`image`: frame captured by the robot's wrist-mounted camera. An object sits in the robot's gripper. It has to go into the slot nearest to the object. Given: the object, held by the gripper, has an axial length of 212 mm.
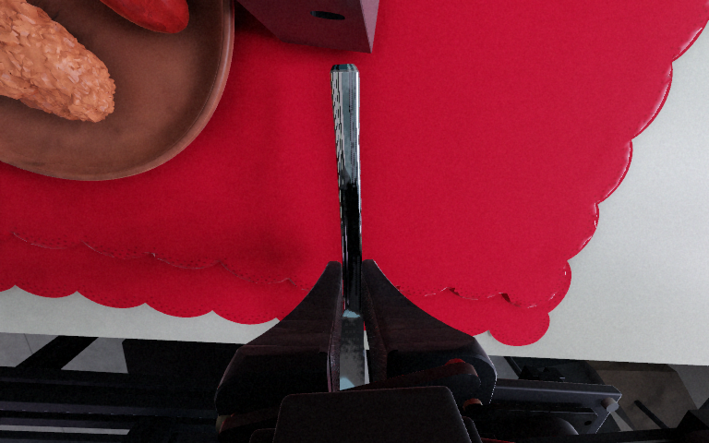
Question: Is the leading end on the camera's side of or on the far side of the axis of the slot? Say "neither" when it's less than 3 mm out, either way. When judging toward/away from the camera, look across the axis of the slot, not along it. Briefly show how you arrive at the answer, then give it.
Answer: Leading end at (344, 64), slot at (327, 15)
Gap along the axis ≈ 12.5 mm
Pushed straight in, it lands at (348, 22)
Its miss has a component of 1.7 px away from the camera
Scale that way ≈ 1.27 px/mm
Offset = 1.7 / 1.27 = 1.3 mm
Answer: neither

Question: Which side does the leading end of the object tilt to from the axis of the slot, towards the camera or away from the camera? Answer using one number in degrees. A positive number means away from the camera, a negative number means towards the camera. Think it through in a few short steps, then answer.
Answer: If it were straight, the object would be seen about 78° from end-on
It's seen about 81° from end-on
Its tail end leans 81 - 78 = 3° away from the camera, so its leading end points towards the camera
Answer: -3

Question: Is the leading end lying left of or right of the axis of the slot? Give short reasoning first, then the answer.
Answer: Leading end at (344, 64), slot at (327, 15)
Gap along the axis ≈ 12.5 mm
Pushed straight in, it lands at (348, 22)
Its miss has a component of 22.1 px right
Scale that way ≈ 3.1 px/mm
Offset = 22.1 / 3.1 = 7.1 mm
Answer: Right

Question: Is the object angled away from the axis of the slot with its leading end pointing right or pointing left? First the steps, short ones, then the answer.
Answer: Leading end at (344, 64)
50 mm back along its center line: (348, 200)
If it were straight, that would be at (328, 202)
The difference has a component of 20.0 px right
At about 2.38 px/mm, that's 20.0 / 2.38 = 8.4 mm
Its tail end leans asin(8.4 / 50) = 10° that way, so its leading end points left
Answer: Left
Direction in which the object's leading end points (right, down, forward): [-0.02, -0.92, -0.39]
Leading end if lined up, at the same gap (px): (323, 59)
